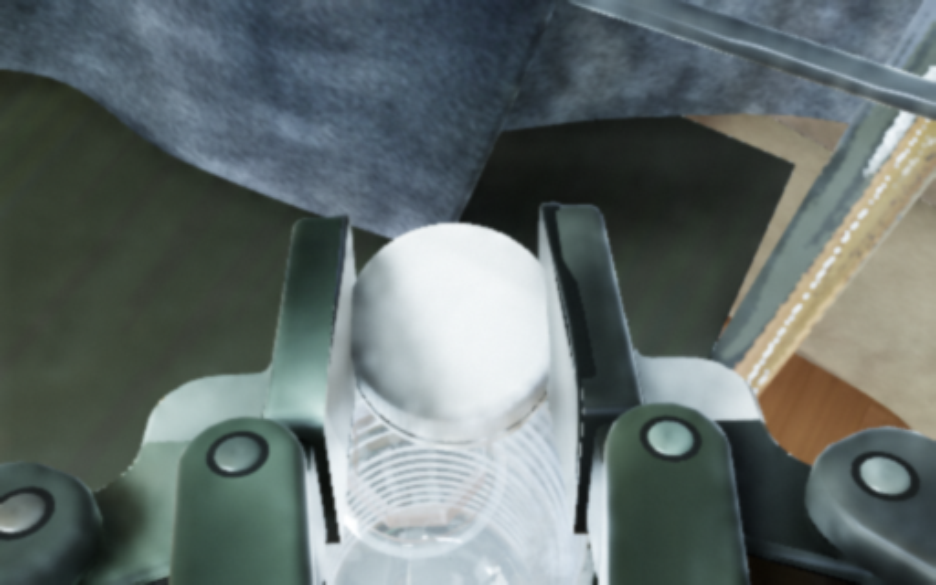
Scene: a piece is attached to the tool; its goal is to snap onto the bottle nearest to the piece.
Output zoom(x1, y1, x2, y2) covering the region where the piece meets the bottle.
zoom(300, 200, 660, 560)
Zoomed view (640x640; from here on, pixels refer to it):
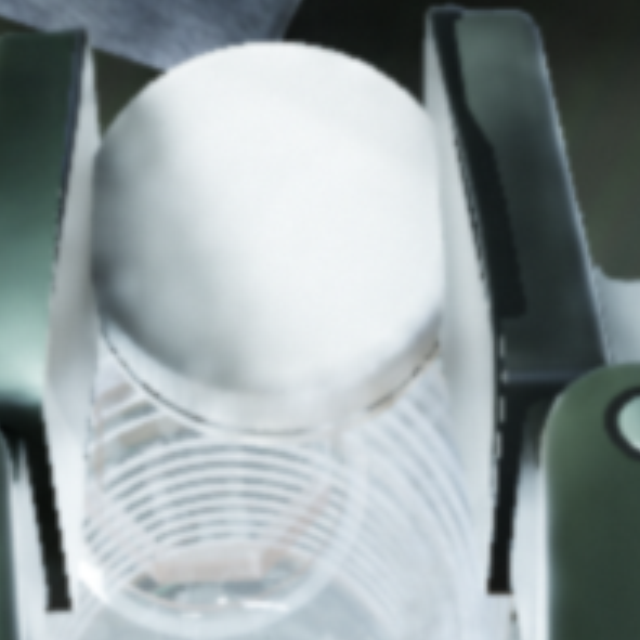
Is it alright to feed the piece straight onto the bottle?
Not yet. Move the piece 6.4 mm to the left and 6.3 mm nearer to the camera. Then push it straight on.
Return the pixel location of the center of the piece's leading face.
(274, 268)
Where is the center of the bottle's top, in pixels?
(203, 435)
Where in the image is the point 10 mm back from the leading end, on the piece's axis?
(272, 216)
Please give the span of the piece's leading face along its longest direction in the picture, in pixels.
369 px
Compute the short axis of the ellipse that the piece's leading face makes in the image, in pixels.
341 px
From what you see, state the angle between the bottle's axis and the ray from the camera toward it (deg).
17°
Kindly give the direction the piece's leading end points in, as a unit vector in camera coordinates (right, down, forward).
[0.01, 0.42, 0.91]
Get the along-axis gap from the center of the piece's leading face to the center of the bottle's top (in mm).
21.9 mm
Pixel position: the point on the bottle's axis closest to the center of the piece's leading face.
(194, 350)
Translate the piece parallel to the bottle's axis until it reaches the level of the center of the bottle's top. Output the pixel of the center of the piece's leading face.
(274, 361)
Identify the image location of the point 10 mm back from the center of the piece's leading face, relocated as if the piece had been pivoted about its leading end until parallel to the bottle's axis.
(275, 216)
